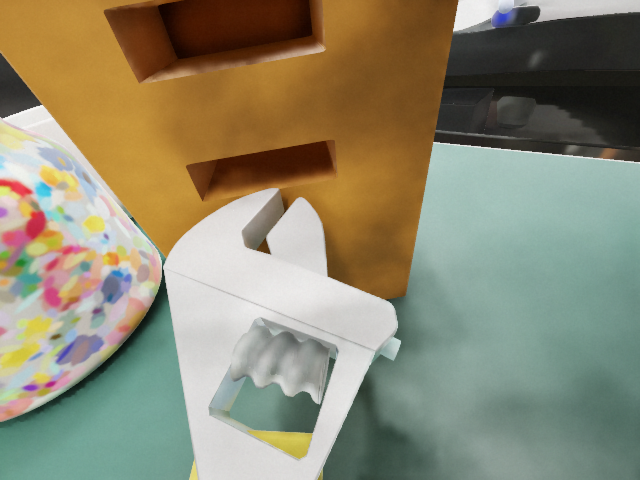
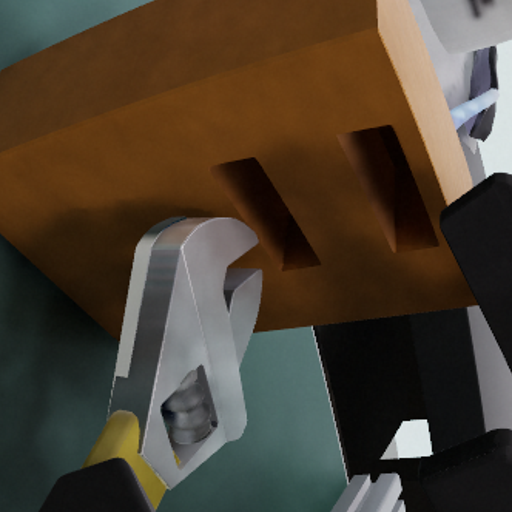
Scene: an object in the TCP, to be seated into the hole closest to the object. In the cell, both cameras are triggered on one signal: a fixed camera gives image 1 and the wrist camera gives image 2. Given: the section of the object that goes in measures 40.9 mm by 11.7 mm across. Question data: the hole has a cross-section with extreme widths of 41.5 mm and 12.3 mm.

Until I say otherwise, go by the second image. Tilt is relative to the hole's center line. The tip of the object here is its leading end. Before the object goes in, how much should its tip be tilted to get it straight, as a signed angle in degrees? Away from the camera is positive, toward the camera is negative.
-3°

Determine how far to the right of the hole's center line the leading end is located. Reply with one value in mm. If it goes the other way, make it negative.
-6.6

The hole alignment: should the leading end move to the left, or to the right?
right

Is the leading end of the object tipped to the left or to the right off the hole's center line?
right

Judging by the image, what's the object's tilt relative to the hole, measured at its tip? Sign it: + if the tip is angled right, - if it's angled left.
13°

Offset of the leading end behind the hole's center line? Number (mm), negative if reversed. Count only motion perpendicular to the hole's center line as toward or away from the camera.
4.4

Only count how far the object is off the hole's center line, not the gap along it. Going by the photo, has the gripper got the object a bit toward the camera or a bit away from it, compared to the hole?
A bit away from the camera, 4.4 mm.

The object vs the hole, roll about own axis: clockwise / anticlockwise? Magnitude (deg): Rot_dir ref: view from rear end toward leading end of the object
4° clockwise
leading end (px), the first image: (272, 199)
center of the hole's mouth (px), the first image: (265, 172)
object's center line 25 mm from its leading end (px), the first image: (258, 272)
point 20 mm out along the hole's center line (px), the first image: (262, 215)
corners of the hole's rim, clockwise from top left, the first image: (183, 165), (334, 138), (338, 178), (203, 202)
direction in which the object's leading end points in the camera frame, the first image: [0.03, -0.80, 0.60]
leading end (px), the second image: (239, 232)
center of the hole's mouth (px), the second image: (268, 219)
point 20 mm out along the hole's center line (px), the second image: (257, 285)
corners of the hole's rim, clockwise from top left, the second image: (206, 167), (254, 155), (322, 265), (280, 271)
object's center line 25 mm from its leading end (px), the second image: (199, 306)
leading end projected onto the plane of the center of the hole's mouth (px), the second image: (240, 225)
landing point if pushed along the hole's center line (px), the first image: (272, 195)
